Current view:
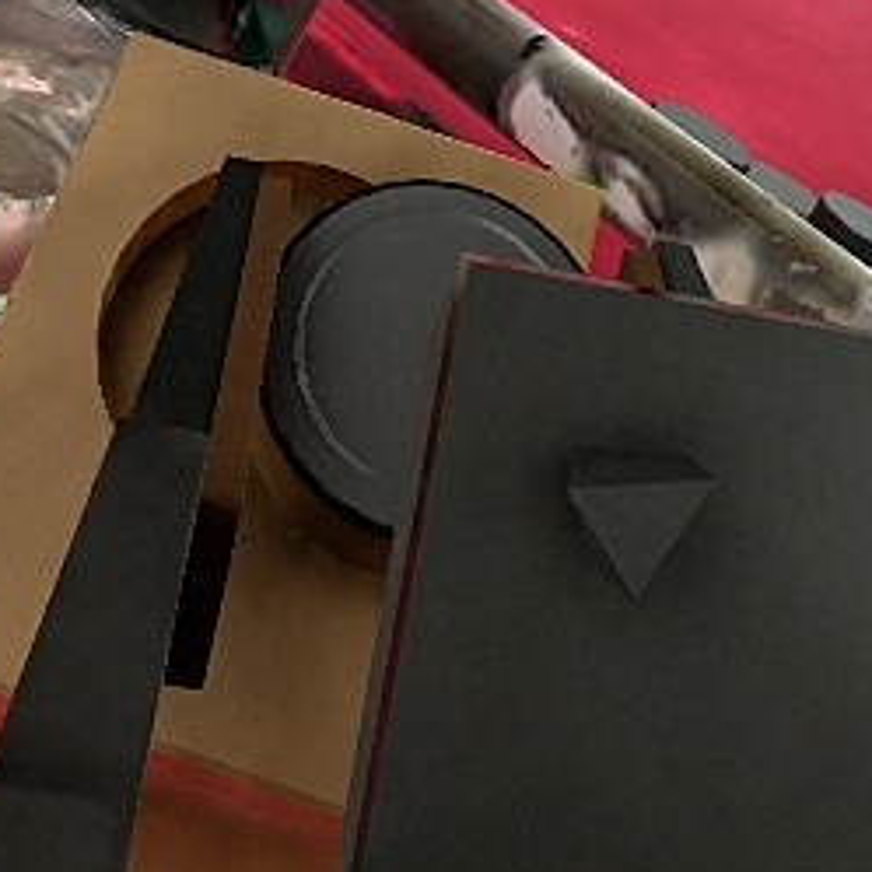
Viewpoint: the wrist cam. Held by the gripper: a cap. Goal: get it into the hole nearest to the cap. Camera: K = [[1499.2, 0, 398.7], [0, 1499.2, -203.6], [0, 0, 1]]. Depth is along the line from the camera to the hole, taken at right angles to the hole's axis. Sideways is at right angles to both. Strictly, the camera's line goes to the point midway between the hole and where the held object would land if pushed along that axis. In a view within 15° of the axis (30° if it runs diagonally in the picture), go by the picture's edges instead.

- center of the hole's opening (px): (286, 334)
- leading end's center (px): (412, 398)
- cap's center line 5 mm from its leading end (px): (421, 381)
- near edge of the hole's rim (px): (199, 518)
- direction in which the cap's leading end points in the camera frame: [-0.16, 0.64, 0.75]
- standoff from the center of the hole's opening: 1.2 mm
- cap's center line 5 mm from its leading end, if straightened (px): (421, 381)
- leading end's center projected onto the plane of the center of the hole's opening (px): (410, 401)

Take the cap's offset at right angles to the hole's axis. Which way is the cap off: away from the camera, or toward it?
toward
